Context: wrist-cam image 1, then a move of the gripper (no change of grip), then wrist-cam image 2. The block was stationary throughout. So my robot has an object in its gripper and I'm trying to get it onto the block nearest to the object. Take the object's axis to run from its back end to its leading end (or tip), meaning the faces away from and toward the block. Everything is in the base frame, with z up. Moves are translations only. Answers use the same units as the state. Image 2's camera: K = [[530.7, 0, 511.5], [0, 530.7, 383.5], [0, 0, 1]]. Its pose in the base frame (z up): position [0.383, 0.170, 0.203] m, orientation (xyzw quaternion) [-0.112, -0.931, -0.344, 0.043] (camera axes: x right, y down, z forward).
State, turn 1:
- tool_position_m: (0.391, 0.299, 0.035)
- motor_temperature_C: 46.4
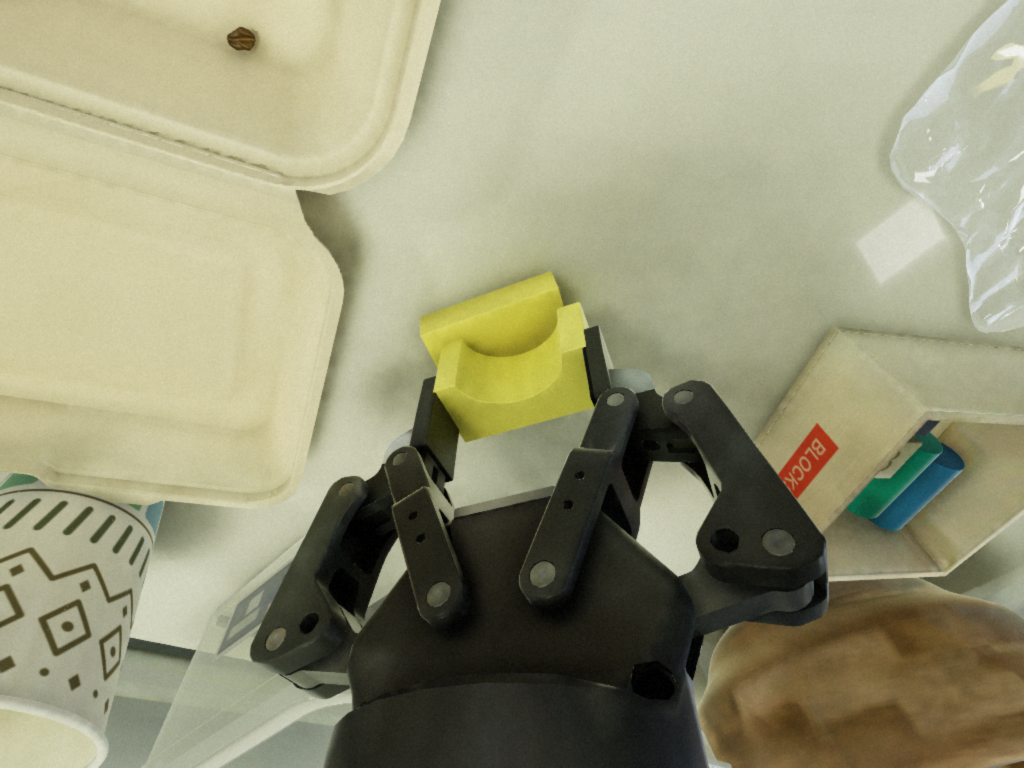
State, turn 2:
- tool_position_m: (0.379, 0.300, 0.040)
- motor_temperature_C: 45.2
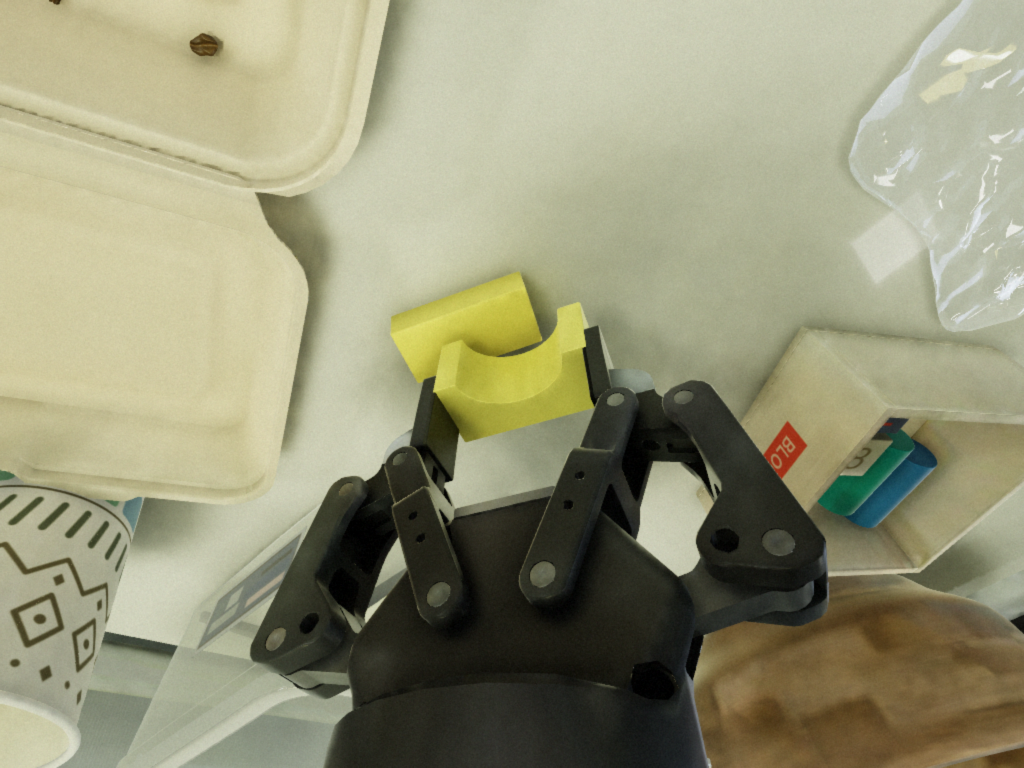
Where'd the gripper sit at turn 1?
(0.391, 0.299, 0.035)
